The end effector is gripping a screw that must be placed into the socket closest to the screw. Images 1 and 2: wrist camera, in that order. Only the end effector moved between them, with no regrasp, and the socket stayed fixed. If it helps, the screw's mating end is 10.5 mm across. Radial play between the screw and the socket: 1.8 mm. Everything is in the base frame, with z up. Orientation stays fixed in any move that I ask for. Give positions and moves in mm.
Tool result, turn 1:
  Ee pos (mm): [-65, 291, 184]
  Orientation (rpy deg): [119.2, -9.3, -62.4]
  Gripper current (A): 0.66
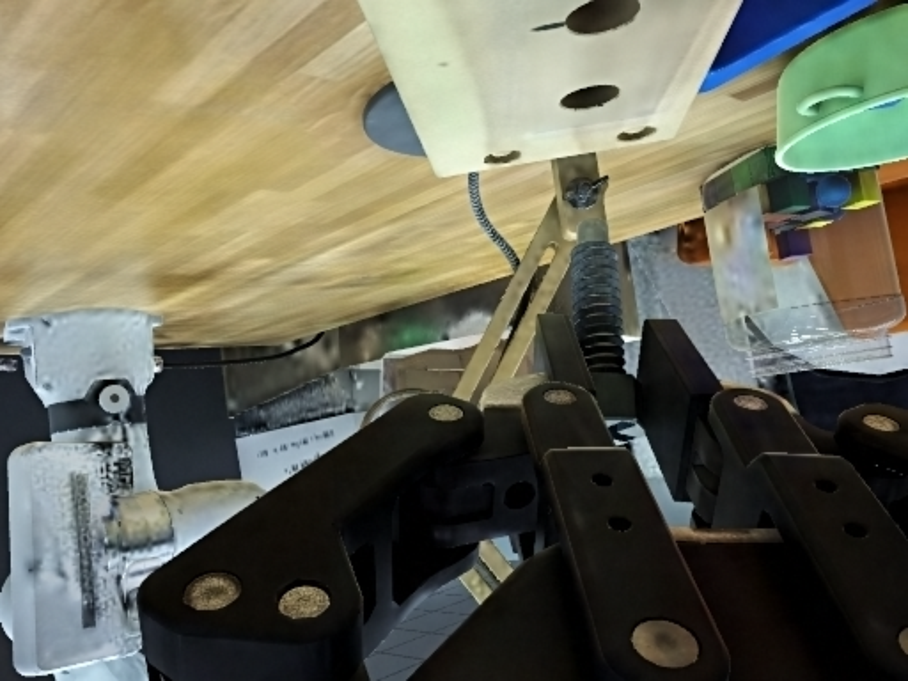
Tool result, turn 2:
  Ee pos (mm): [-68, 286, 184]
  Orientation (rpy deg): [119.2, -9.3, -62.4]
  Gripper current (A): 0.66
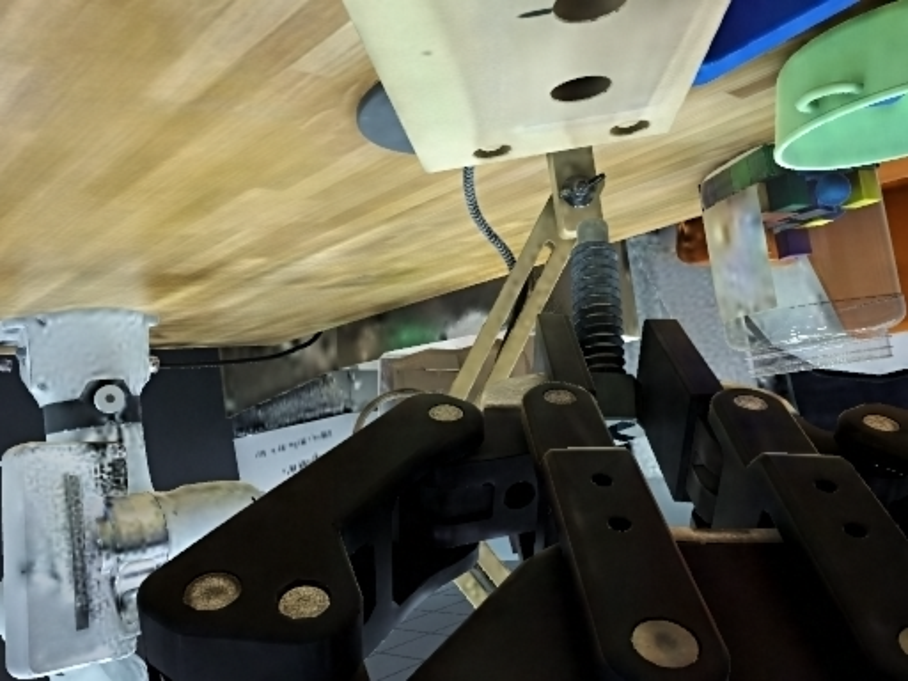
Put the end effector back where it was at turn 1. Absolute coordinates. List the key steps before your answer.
Now at [-68, 286, 184]
Move by [3, 5, 0]
x: -68 + 3 = -65
y: 286 + 5 = 291
z: 184 + 0 = 184
Answer: [-65, 291, 184]
